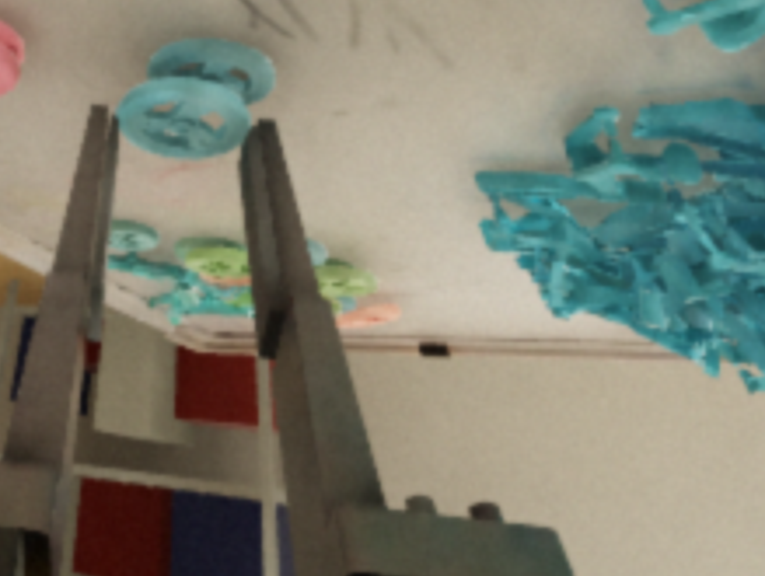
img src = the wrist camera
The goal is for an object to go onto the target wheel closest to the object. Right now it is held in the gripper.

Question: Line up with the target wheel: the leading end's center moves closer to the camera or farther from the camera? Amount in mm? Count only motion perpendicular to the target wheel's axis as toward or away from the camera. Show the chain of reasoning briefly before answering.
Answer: Leading end at [183, 110], target wheel at [209, 85]
Gap along the axis ≈ 6.3 mm
Pushed straight on, it lands at [184, 84]
Its miss has a component of 0.4 px farther from the camera
Scale that way ≈ 1.92 px/mm
Offset = 0.4 / 1.92 = 0.2 mm
So: 0.2 mm closer

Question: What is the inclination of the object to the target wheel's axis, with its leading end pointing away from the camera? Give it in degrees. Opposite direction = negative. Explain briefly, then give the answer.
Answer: Leading end at [183, 110]
10 mm back along its center line: [182, 152]
If it were straight, that would be at [181, 154]
The difference has a component of 2.1 px closer to the camera
At about 1.73 px/mm, that's 2.1 / 1.73 = 1.2 mm
Its rear end leans asin(1.2 / 10) = 7° that way, so its leading end points farther from the camera
So: 7

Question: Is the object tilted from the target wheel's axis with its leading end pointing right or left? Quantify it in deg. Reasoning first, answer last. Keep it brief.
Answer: Leading end at [183, 110]
10 mm back along its center line: [182, 152]
If it were straight, that would be at [181, 154]
The difference has a component of 0.9 px right
At about 4.56 px/mm, that's 0.9 / 4.56 = 0.2 mm
Its rear end leans asin(0.2 / 10) = 1° that way, so its leading end points left
So: 1° left
